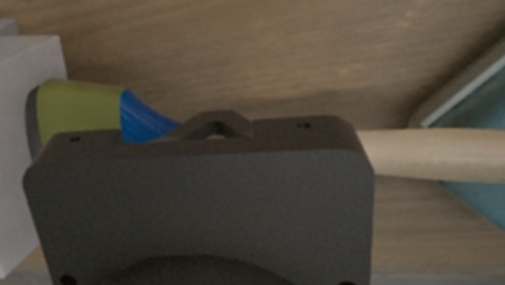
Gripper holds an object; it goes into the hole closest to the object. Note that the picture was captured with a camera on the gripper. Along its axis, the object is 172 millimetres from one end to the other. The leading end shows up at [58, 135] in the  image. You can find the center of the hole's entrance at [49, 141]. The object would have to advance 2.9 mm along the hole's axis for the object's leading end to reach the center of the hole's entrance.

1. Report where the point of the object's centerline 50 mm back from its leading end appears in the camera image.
[159, 138]
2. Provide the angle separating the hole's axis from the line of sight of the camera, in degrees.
50.3 degrees
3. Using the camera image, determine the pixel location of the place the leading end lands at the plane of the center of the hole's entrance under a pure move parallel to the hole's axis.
[53, 135]
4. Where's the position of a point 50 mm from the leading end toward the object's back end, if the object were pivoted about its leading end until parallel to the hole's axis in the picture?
[154, 147]
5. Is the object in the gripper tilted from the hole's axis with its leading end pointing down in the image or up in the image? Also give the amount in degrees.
Down, 4.7 degrees
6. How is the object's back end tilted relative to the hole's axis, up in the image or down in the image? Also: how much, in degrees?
Up, 4.7 degrees
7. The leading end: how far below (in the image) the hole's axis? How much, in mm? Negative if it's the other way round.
-3
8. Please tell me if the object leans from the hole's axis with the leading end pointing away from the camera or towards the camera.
Towards
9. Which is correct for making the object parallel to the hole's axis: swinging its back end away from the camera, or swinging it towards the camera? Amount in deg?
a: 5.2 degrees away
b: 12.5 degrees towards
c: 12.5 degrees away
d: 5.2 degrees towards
d
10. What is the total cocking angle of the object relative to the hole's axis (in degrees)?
7.0 degrees
